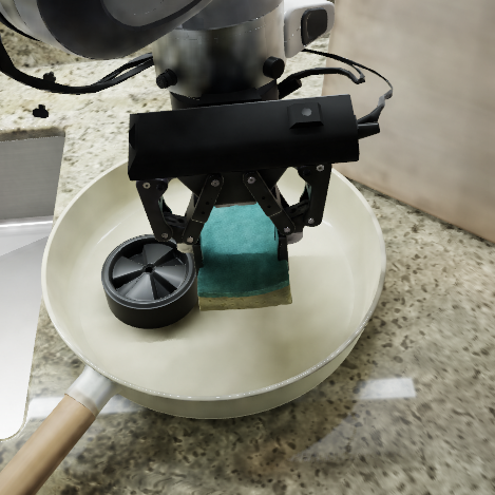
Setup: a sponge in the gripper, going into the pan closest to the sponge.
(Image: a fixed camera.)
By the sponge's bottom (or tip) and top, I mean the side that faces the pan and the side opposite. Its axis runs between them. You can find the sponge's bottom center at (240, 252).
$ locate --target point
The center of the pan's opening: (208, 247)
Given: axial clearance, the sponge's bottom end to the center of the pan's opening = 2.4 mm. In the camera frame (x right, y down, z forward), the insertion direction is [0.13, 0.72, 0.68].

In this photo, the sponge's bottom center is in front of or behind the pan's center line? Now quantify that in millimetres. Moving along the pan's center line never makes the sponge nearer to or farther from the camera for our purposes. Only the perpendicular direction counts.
12 mm in front

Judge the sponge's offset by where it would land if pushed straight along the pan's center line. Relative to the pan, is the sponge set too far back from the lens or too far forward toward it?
Too far forward toward the lens, 12 mm.

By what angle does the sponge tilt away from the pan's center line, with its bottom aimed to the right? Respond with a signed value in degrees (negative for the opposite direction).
0

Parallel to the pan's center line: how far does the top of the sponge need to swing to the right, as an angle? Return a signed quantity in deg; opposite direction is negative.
0

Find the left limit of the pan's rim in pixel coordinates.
(46, 262)

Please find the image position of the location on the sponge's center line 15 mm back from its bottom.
(239, 240)

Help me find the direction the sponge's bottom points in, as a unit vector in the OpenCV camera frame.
[0.13, 0.72, 0.68]

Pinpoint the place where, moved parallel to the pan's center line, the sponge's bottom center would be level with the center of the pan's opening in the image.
(240, 254)
